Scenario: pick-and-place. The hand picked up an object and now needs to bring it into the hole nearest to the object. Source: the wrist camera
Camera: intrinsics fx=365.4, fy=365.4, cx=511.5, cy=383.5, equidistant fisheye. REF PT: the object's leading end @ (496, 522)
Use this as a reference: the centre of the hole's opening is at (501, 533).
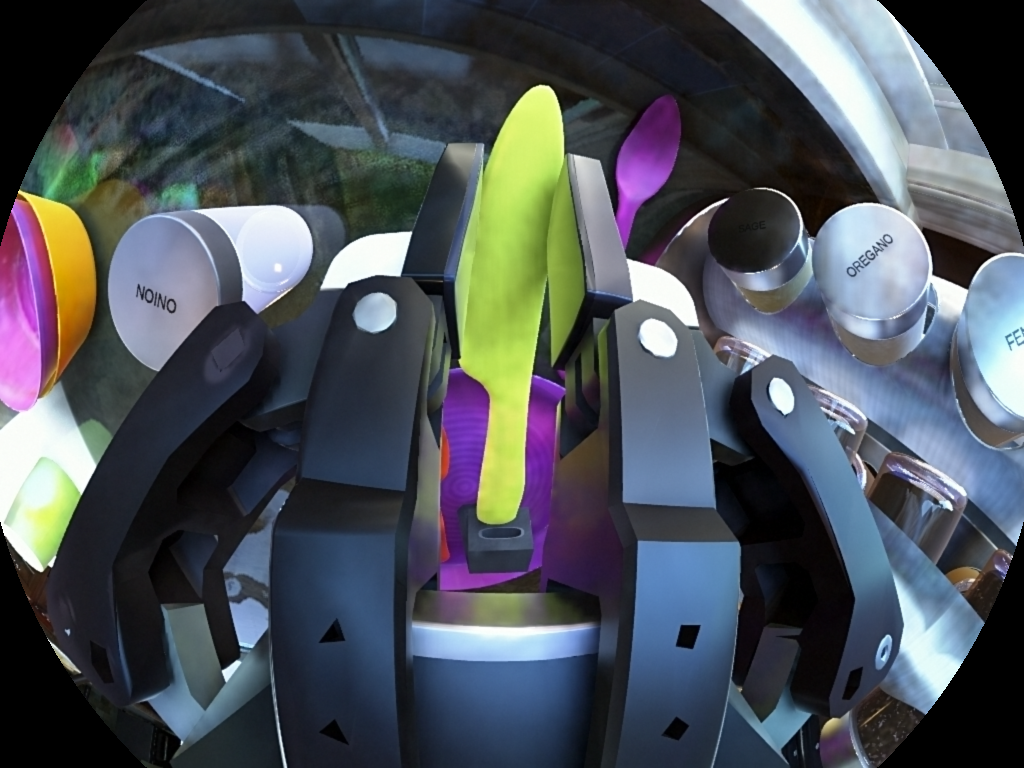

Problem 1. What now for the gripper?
Tilt the object's rear end 5° further from the camera, pivoting on its leading end. Move the object 3.1 mm to the right. Then guide it straight in.
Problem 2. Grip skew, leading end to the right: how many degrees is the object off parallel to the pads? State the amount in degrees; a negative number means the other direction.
3
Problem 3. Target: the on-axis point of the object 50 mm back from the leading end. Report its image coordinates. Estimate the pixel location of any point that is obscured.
(501, 469)
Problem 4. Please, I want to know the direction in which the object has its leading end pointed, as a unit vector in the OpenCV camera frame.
[-0.08, 0.72, 0.69]
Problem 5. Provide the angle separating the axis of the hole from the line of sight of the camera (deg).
28°
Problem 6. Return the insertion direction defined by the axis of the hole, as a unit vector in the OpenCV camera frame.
[-0.07, 0.78, 0.62]
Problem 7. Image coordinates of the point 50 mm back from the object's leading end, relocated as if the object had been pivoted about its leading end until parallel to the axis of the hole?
(501, 460)
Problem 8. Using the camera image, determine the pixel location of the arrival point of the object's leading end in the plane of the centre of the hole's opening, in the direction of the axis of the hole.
(495, 531)
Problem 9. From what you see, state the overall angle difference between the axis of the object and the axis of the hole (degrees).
5°
